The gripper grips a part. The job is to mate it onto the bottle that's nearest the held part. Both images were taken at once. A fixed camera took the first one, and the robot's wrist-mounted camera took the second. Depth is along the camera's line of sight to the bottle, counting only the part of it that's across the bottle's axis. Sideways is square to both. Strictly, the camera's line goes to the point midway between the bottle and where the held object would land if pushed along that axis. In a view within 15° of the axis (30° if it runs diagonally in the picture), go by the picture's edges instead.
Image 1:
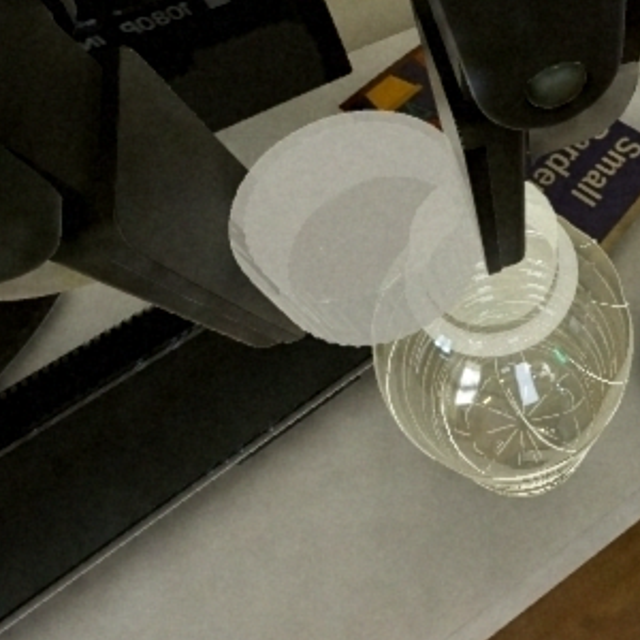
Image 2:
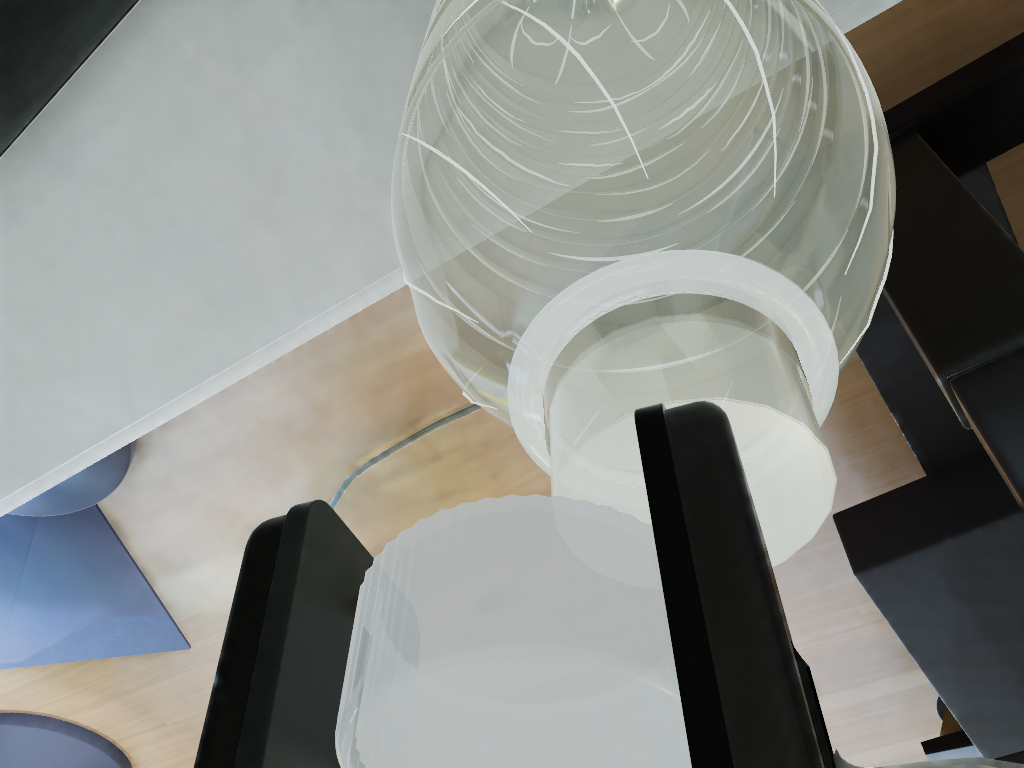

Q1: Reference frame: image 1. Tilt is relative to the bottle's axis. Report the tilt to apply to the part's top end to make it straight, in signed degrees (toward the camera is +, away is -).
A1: +2°
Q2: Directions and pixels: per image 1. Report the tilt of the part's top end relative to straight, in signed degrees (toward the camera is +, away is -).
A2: -2°
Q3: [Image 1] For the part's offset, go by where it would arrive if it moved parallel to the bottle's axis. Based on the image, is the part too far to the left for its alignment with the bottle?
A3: Yes
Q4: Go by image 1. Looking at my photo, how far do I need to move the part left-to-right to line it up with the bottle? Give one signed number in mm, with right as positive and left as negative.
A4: +15 mm
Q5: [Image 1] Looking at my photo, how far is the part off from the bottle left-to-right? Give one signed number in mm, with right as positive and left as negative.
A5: -15 mm
